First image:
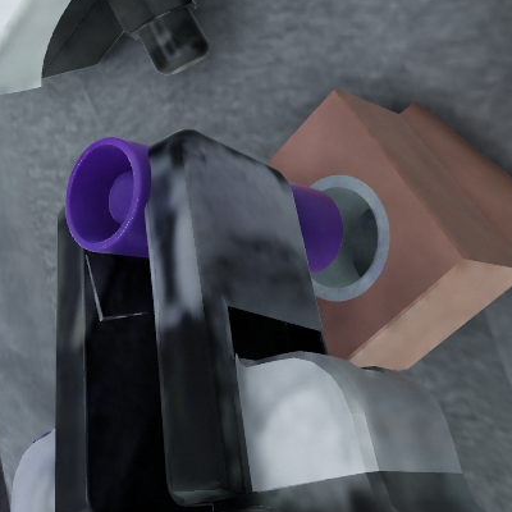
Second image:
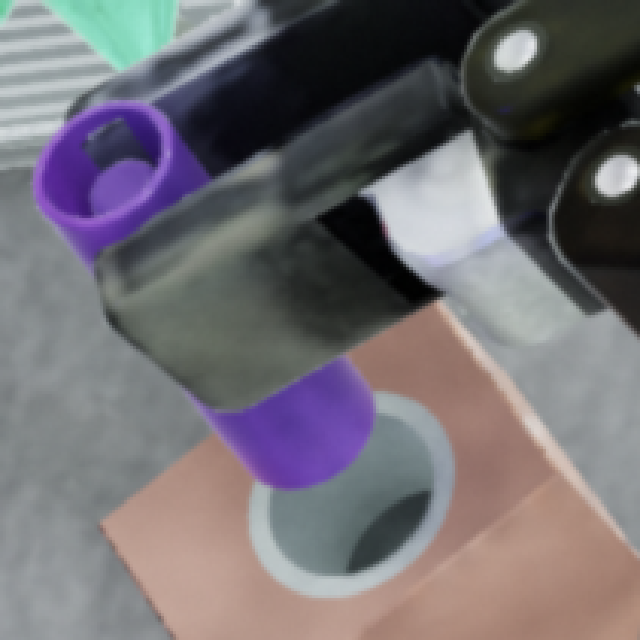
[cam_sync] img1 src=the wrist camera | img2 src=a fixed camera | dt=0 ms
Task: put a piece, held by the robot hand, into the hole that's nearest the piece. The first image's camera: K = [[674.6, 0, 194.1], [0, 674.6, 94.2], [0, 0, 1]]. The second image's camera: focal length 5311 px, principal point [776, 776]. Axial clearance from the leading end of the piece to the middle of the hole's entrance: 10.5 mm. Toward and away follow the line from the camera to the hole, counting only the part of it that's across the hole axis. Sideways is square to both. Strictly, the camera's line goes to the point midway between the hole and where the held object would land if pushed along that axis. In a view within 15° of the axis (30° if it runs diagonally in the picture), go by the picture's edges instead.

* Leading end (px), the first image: [306, 230]
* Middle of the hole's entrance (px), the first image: [334, 236]
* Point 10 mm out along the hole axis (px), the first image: [299, 230]
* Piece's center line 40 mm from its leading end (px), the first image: [128, 198]
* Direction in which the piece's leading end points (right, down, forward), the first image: [0.67, 0.24, 0.70]
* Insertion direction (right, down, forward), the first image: [0.73, 0.24, 0.63]
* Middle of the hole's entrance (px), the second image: [350, 493]
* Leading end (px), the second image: [308, 428]
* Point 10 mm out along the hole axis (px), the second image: [305, 448]
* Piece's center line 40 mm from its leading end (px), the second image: [124, 192]
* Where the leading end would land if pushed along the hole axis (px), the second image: [355, 476]
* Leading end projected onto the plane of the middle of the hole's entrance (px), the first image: [343, 237]

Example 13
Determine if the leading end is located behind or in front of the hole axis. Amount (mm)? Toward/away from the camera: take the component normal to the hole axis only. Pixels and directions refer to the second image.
Behind, 1.2 mm

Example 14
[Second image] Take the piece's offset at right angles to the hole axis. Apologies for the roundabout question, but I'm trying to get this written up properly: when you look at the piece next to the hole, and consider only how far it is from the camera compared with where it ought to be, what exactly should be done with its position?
Move it closer to the camera

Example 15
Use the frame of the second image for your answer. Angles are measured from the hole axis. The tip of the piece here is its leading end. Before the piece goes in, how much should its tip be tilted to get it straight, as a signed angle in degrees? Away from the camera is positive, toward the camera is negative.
+3°

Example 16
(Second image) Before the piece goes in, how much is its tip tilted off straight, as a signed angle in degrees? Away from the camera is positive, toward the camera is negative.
-3°

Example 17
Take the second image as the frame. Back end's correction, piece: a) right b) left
b

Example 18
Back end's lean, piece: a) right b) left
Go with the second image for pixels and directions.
a

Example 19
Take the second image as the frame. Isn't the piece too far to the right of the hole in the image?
Yes

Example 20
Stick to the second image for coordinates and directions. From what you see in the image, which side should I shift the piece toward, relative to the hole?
The left
